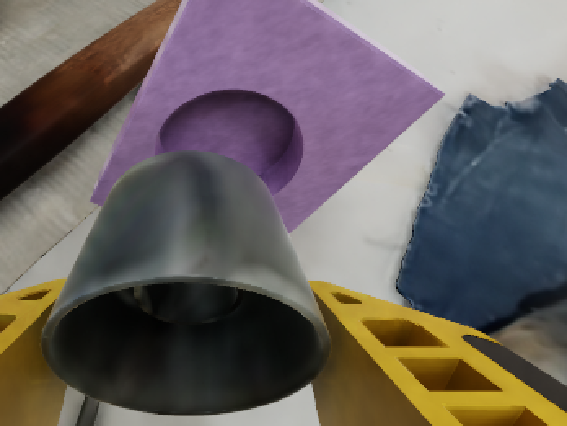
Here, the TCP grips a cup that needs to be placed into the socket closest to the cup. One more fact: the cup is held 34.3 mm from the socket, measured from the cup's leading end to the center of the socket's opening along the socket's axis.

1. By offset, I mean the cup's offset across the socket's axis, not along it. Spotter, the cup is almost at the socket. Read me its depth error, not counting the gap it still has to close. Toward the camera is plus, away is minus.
+3.8 mm
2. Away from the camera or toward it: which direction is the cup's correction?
Away from the camera.
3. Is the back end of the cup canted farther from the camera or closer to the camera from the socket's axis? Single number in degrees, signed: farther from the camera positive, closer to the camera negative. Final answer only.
-2.9
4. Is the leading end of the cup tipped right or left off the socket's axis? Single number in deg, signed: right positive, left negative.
-0.5
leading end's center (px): (190, 216)
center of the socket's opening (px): (228, 157)
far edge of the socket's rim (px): (227, 208)
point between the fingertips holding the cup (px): (189, 294)
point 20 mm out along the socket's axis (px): (231, 192)
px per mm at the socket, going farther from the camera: 2.0
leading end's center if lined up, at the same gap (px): (234, 223)
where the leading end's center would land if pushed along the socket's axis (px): (193, 150)
